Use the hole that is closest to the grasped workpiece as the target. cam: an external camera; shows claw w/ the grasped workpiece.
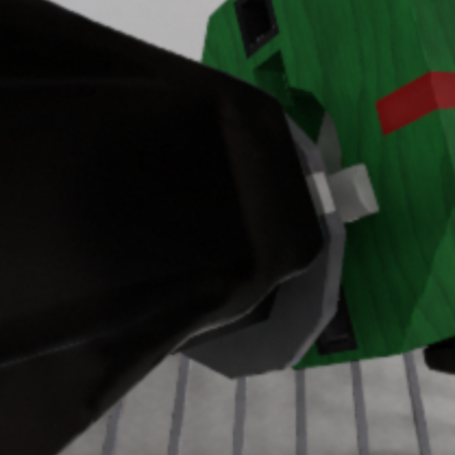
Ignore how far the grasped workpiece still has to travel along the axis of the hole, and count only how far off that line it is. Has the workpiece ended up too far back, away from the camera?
No
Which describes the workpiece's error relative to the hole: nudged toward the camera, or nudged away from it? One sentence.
It's nudged toward the camera.
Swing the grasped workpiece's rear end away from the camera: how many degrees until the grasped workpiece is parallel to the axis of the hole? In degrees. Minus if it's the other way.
12.2
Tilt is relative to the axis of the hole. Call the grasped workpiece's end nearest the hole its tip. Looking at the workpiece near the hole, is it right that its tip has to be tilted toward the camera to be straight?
Yes
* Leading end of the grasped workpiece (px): [290, 219]
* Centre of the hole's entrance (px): [292, 165]
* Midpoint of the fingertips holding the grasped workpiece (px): [201, 221]
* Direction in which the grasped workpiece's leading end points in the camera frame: [0.57, -0.15, 0.81]
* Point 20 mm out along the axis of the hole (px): [181, 173]
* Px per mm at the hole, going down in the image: 6.1
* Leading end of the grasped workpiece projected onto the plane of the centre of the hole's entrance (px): [314, 216]
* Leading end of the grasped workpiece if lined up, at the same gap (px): [268, 166]
